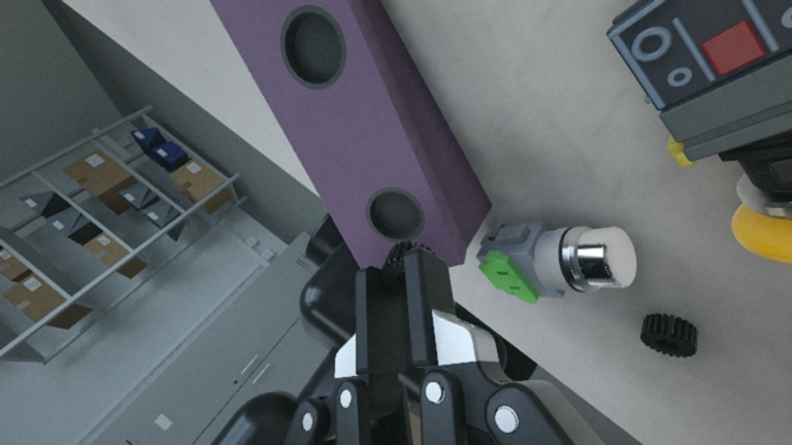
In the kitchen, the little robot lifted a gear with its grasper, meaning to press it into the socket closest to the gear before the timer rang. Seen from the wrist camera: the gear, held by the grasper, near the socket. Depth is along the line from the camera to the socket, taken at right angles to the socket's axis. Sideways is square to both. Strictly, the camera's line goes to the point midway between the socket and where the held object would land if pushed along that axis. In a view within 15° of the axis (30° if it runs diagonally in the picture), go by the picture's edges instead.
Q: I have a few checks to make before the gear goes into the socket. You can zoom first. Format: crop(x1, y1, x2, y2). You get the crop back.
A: crop(320, 160, 480, 320)
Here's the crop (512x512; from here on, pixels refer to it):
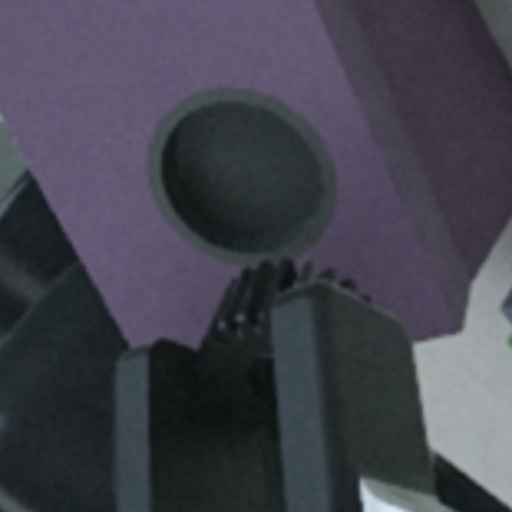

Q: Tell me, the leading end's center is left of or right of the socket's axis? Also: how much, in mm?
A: right, 16.9 mm

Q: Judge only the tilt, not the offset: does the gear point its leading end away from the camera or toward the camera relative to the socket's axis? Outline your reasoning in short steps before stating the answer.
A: Leading end at (300, 321)
10 mm back along its center line: (283, 373)
If it were straight, that would be at (281, 365)
The difference has a component of 6.5 px away from the camera
At about 6.31 px/mm, that's 6.5 / 6.31 = 1.0 mm
Its tail end leans asin(1.0 / 10) = 6° that way, so its leading end points toward the camera
Final answer: toward

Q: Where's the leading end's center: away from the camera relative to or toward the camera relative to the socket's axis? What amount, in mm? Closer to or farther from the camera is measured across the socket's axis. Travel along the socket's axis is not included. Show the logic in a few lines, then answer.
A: Leading end at (300, 321), socket at (239, 180)
Gap along the axis ≈ 18.0 mm
Pushed straight in, it lands at (330, 255)
Its miss has a component of 21.9 px away from the camera
Scale that way ≈ 5.79 px/mm
Offset = 21.9 / 5.79 = 3.8 mm
Final answer: away, 3.8 mm

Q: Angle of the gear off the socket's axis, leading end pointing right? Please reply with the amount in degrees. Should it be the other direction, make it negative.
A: -4

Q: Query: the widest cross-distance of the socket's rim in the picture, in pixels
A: 169 px

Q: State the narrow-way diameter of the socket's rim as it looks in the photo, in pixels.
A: 143 px

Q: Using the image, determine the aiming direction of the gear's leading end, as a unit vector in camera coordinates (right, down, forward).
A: [0.26, -0.55, 0.79]
